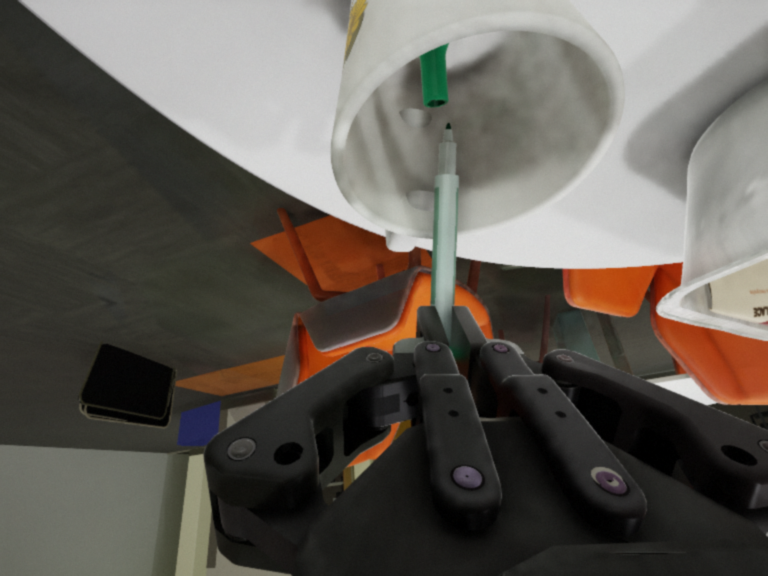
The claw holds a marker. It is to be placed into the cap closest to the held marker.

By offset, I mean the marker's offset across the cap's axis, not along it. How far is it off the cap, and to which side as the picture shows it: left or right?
4.4 mm to the right

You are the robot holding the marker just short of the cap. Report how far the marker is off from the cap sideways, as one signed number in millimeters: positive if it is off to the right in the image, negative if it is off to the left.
+4.4 mm

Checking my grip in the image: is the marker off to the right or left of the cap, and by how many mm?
Right, 4.4 mm

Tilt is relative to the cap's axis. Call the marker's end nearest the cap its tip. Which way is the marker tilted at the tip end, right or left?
Right
